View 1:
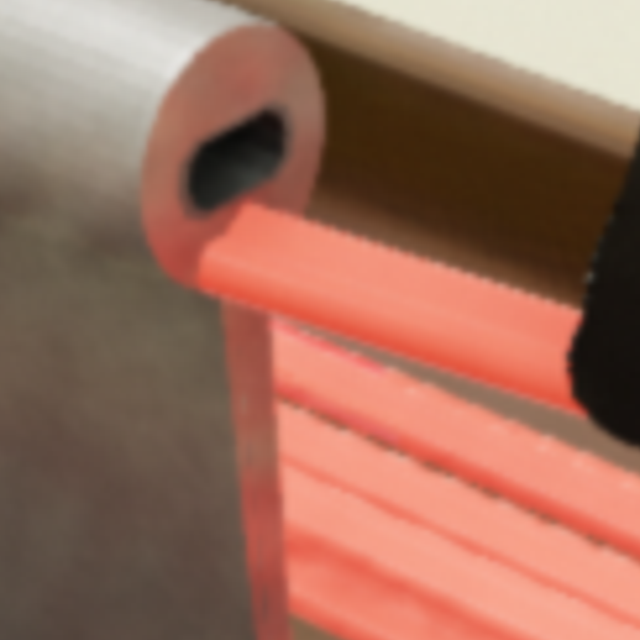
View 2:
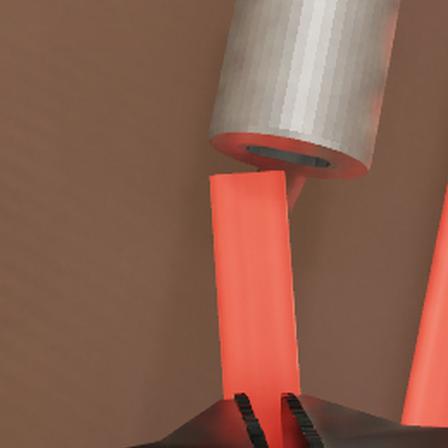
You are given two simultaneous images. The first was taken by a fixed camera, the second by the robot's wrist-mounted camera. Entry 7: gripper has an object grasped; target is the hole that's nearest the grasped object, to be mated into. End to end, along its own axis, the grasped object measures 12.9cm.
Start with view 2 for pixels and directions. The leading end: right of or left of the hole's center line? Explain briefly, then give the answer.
Leading end at [247, 173], hole at [288, 156]
Gap along the axis ≈ 1.6 mm
Pushed straight in, it lands at [250, 156]
Its miss has a component of 37.0 px left
Scale that way ≈ 11.46 px/mm
Offset = 37.0 / 11.46 = 3.2 mm
So: left

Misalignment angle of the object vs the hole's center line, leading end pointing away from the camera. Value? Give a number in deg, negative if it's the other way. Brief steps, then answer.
If it were straight, the object would be seen about 78° from end-on
It's seen about 85° from end-on
Its tail end leans 85 - 78 = 7° away from the camera, so its leading end points towards the camera
So: -7

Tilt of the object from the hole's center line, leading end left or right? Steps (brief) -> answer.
Leading end at [247, 173]
20 mm back along its center line: [263, 407]
If it were straight, that would be at [202, 401]
The difference has a component of 60.8 px right
At about 11.7 px/mm, that's 60.8 / 11.7 = 5.2 mm
Its tail end leans asin(5.2 / 20) = 15° that way, so its leading end points left
So: left

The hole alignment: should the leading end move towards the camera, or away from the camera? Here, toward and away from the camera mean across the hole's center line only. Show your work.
View 2: leading end at [247, 173], hole at [288, 156]
View 1: leading end at [226, 246], hole at [238, 160]
Let g be the gap along the axis, d the offset away from view 2's camera, and s the offset to the right in view 2
s ≈ -3.2 mm
In view 2 it looks 2.2 mm out along the axis: 0.98 g + 0.22 d = 2.2
In view 1 it looks 4.3 mm across the axis (down is positive): 0.79 d - 0.61 s = 4.3
Solving: g = 1.6 mm, d = 3.0 mm
So: towards
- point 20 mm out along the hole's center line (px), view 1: [569, 291]
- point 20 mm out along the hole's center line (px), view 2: [244, 385]
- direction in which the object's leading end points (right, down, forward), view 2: [-0.07, -0.97, 0.22]
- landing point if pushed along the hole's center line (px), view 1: [201, 235]
